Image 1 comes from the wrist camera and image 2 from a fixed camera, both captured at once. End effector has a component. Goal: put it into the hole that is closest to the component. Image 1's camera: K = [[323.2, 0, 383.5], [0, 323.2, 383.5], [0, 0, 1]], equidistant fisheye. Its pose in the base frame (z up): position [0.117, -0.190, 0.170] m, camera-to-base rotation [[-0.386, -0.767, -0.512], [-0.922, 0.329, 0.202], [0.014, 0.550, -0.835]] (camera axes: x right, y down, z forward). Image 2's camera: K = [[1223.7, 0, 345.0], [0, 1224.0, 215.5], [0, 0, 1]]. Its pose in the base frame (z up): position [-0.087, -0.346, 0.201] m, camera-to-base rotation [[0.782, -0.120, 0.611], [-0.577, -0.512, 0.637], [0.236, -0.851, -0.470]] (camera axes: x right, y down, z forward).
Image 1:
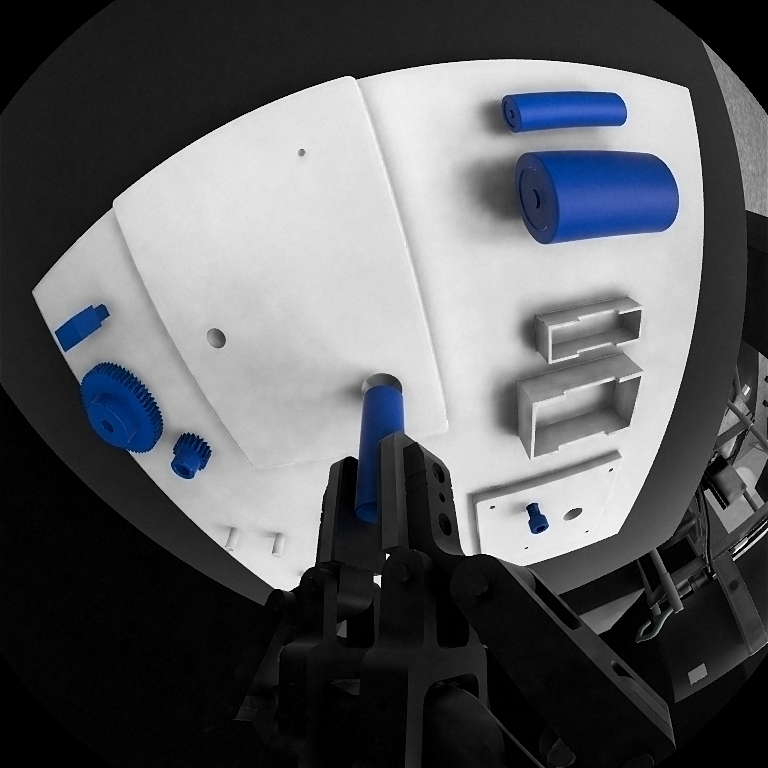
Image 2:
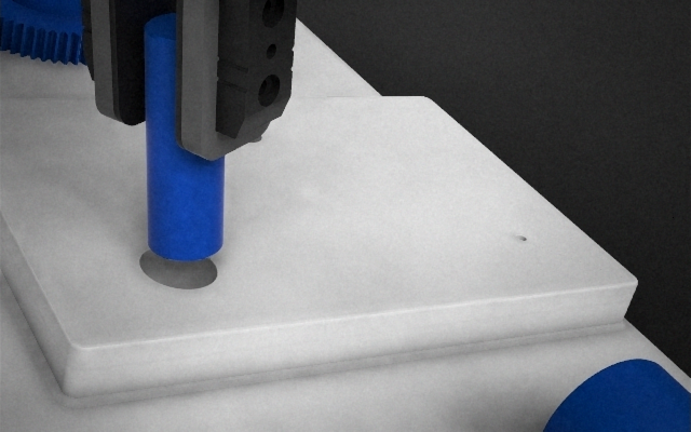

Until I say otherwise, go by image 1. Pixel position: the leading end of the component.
(383, 399)

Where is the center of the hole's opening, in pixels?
(381, 390)

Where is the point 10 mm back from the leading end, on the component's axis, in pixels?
(382, 418)

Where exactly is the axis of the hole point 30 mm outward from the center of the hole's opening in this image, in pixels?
(382, 440)

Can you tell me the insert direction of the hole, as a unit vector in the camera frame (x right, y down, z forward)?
[-0.01, -0.55, 0.83]

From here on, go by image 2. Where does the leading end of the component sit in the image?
(185, 243)

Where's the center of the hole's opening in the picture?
(178, 266)

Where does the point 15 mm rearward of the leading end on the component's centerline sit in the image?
(185, 181)

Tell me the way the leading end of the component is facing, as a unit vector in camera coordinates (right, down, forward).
[-0.07, 0.87, 0.50]

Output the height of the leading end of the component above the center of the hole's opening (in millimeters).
6

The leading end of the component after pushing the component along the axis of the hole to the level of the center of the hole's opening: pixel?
(180, 267)

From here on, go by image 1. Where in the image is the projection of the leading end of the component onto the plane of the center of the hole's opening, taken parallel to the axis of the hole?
(383, 390)

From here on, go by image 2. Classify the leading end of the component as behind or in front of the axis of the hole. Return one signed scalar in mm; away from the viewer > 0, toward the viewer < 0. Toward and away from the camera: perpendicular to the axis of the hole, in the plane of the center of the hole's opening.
0

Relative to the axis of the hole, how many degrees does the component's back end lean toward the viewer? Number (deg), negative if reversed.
1
